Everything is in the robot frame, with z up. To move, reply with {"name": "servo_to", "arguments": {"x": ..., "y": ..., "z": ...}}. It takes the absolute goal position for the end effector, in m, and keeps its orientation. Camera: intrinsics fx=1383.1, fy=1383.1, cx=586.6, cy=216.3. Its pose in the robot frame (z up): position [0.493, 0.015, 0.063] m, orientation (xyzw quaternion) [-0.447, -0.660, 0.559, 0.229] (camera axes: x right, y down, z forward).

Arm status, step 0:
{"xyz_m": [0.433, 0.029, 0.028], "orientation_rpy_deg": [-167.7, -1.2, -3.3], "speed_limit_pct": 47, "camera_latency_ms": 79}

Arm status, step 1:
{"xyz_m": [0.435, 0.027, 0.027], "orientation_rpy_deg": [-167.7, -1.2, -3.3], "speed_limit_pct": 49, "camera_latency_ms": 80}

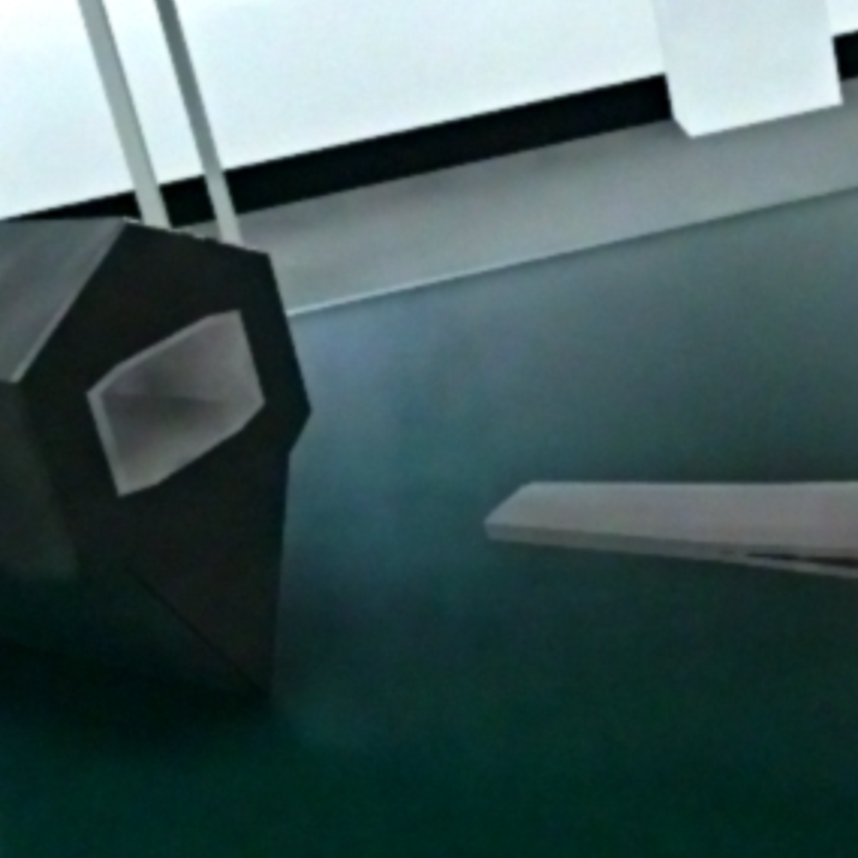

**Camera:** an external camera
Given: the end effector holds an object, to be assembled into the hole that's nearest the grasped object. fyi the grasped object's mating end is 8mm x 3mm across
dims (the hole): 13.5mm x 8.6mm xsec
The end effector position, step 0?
[0.433, 0.029, 0.028]
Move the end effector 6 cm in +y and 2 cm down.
{"name": "servo_to", "arguments": {"x": 0.435, "y": 0.087, "z": 0.007}}
